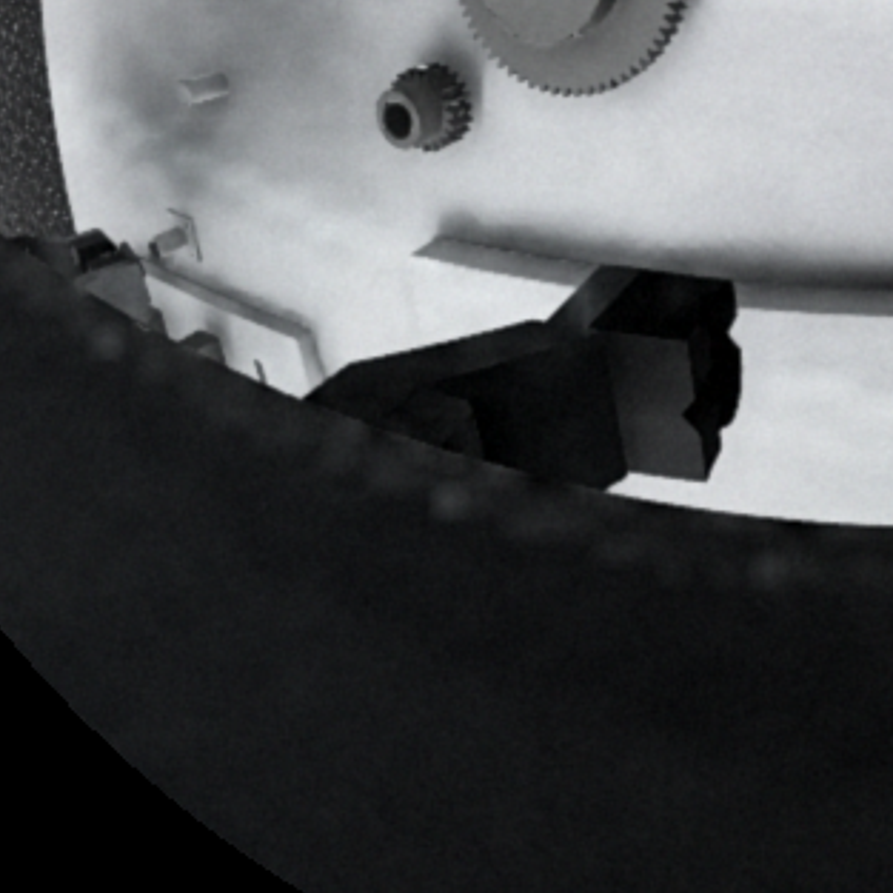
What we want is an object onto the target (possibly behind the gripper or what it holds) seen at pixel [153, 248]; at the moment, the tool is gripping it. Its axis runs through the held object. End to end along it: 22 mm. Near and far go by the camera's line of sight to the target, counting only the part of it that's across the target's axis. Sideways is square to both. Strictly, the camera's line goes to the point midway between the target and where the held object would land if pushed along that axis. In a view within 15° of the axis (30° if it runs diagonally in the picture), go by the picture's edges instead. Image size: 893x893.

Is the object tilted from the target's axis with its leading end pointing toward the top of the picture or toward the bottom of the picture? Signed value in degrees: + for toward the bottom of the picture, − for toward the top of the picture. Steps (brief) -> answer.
Leading end at (135, 258)
10 mm back along its center line: (115, 271)
If it were straight, that would be at (115, 267)
The difference has a component of 3.7 px toward the bottom of the picture
At about 2.98 px/mm, that's 3.7 / 2.98 = 1.2 mm
Its back end leans asin(1.2 / 10) = 7° that way, so its leading end points toward the top of the picture
So: -7

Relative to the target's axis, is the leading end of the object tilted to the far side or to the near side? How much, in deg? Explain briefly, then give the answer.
If it were straight, the object would be seen about 62° from end-on
It's seen about 81° from end-on
Its back end leans 81 - 62 = 19° to the far side, so its leading end points to the near side
So: near side, 19°
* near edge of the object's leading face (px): (138, 258)
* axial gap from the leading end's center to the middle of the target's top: 11.1 mm
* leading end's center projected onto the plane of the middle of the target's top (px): (156, 249)
